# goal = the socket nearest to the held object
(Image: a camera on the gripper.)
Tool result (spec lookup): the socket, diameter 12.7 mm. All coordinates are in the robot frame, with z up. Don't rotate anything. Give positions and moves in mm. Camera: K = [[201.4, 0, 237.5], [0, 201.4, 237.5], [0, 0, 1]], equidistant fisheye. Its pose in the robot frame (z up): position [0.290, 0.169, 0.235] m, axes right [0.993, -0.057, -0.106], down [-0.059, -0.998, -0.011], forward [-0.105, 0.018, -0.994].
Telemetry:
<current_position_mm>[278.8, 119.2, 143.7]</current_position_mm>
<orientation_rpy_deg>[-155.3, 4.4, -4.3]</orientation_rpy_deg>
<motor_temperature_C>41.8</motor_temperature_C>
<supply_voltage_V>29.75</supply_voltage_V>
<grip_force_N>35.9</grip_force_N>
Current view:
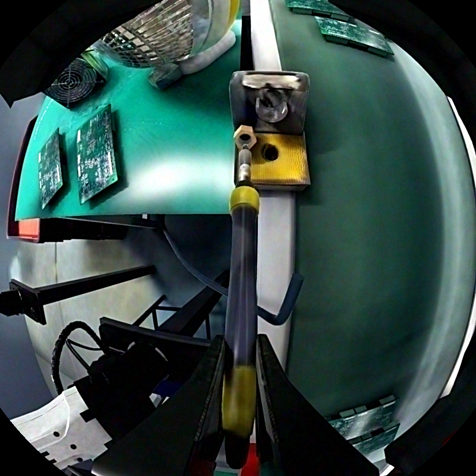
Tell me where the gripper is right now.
[278.8, 119.2, 143.7]
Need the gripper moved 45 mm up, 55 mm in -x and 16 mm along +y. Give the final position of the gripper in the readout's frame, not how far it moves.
[223.8, 135.2, 188.7]
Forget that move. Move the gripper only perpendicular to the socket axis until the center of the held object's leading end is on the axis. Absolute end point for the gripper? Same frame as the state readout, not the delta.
[278.7, 121.1, 145.5]
